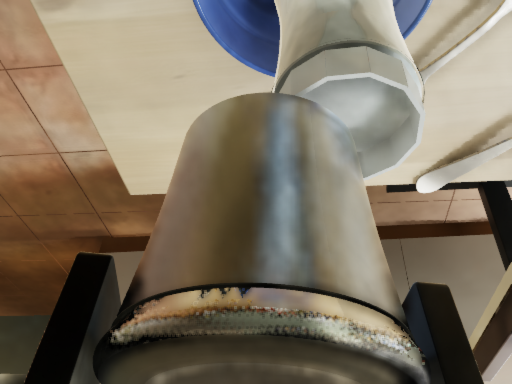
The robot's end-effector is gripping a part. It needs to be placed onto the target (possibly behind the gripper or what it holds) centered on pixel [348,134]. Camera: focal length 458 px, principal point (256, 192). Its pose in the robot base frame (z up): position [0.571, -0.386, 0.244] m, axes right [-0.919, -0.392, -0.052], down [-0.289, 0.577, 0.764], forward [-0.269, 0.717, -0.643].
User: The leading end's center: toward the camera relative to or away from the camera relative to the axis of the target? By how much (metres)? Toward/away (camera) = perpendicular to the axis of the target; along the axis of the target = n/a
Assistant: toward, 0.003 m

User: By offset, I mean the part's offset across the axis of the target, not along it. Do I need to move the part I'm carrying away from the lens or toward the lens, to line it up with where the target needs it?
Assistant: I need to move it away from the lens.

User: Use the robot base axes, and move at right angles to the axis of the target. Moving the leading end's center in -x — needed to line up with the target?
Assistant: yes

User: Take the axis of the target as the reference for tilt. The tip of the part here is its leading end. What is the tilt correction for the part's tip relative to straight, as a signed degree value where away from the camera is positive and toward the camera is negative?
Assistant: +1.5°

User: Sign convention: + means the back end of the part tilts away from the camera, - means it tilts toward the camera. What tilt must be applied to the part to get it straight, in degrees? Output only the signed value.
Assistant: -1.5

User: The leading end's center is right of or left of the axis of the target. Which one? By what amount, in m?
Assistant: left, 0.023 m

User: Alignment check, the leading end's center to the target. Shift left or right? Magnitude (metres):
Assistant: right, 0.023 m

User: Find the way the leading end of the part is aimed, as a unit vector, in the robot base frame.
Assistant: [0.02, -0.02, -1.00]
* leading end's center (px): (268, 159)
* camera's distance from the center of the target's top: 14.0 cm
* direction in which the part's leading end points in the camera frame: [0.05, -0.78, 0.62]
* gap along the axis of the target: 0.013 m
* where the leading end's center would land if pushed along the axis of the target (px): (270, 129)
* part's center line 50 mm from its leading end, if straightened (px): (260, 331)
